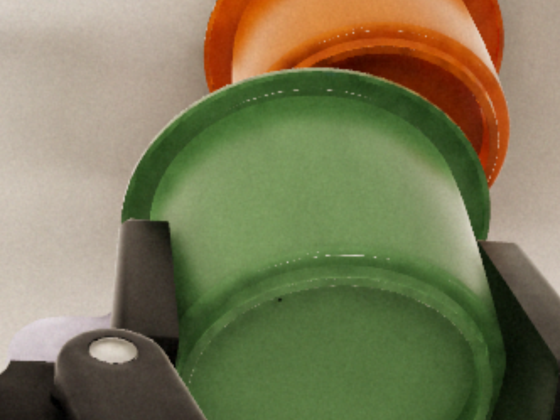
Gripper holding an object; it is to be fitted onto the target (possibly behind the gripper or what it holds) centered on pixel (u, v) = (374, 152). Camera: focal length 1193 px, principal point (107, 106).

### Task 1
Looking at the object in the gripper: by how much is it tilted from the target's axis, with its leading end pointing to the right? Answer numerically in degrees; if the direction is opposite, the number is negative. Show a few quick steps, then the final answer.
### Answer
Leading end at (302, 221)
30 mm back along its center line: (326, 360)
If it were straight, that would be at (318, 357)
The difference has a component of 7.1 px to the right
At about 7.77 px/mm, that's 7.1 / 7.77 = 0.9 mm
Its rear end leans asin(0.9 / 30) = 2° that way, so its leading end points to the left
So: -2
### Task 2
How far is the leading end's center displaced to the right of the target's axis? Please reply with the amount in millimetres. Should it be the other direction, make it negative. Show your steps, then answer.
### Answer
Leading end at (302, 221), target at (374, 152)
Gap along the axis ≈ 5.2 mm
Pushed straight on, it lands at (299, 201)
Its miss has a component of 81.7 px to the left
Scale that way ≈ 6.64 px/mm
Offset = 81.7 / 6.64 = 12.3 mm
So: -12.3
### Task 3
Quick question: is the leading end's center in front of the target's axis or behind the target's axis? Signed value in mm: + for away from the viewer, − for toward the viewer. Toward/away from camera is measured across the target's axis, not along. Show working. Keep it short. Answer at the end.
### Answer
Leading end at (302, 221), target at (374, 152)
Gap along the axis ≈ 5.2 mm
Pushed straight on, it lands at (299, 201)
Its miss has a component of 36.6 px away from the viewer
Scale that way ≈ 5.42 px/mm
Offset = 36.6 / 5.42 = 6.8 mm
So: 6.8
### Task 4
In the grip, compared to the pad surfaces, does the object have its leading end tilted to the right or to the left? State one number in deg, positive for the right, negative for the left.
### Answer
0
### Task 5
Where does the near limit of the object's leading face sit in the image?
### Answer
(271, 67)
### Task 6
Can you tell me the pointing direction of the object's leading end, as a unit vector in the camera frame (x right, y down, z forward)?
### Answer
[0.03, -0.52, 0.85]
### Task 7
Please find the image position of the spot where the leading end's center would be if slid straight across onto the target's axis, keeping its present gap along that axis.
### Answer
(378, 172)
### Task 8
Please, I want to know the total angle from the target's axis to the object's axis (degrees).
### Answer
2°
